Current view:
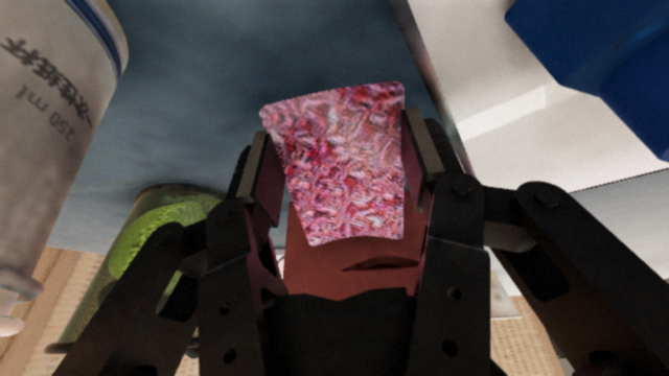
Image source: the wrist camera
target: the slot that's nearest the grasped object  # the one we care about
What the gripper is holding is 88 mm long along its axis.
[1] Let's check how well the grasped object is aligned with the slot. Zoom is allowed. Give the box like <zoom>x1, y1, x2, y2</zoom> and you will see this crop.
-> <zoom>160, 0, 470, 310</zoom>
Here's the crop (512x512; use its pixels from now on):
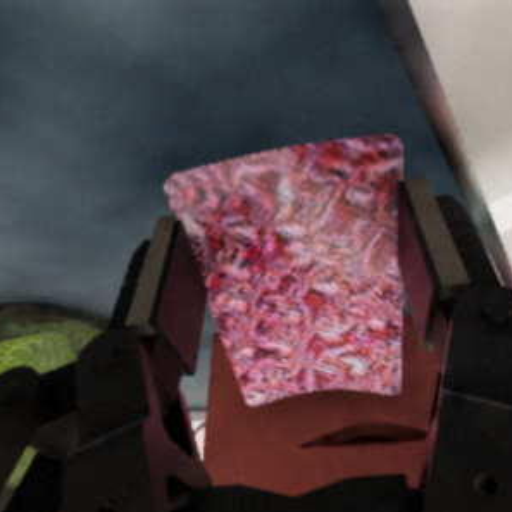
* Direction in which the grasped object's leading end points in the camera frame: [0.17, 0.77, 0.61]
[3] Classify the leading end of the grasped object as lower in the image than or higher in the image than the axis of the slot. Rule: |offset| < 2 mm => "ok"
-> Higher
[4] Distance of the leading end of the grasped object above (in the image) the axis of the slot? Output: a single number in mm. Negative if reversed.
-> 7.4
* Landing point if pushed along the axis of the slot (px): [326, 416]
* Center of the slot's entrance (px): [369, 432]
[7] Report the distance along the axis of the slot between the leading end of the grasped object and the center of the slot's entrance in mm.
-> Hard to tell when looking along the axis: roughly 18 to 36 mm. A side view would settle it.
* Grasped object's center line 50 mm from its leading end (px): [302, 285]
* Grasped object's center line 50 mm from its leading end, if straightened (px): [311, 332]
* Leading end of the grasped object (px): [322, 395]
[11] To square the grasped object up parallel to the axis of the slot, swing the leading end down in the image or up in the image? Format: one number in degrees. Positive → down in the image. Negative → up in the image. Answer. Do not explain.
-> -20.3
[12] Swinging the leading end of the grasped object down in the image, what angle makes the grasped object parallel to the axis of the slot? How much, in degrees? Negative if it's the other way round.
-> -20.3
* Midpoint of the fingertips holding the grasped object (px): [293, 233]
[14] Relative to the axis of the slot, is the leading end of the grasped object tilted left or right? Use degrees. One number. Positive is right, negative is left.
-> 2.6
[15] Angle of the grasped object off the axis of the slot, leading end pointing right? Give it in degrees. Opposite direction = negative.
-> 2.6
